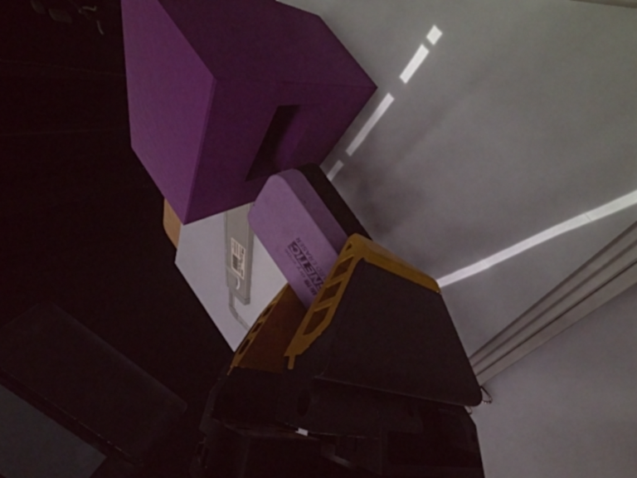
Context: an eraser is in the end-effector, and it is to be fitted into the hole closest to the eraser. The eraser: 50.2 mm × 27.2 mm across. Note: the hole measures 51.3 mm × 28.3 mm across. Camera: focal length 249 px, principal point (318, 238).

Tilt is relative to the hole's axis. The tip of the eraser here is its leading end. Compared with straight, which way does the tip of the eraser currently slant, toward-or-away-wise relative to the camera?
Toward the camera
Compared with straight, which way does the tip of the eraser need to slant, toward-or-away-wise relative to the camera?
Away from the camera
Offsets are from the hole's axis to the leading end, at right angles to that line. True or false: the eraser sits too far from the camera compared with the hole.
True
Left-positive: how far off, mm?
15.8 mm
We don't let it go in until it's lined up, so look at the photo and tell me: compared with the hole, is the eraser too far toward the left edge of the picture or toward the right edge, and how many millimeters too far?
Toward the left edge, 15.8 mm
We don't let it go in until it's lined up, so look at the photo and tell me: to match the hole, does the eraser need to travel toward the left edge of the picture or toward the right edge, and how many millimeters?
Toward the right edge, 15.8 mm
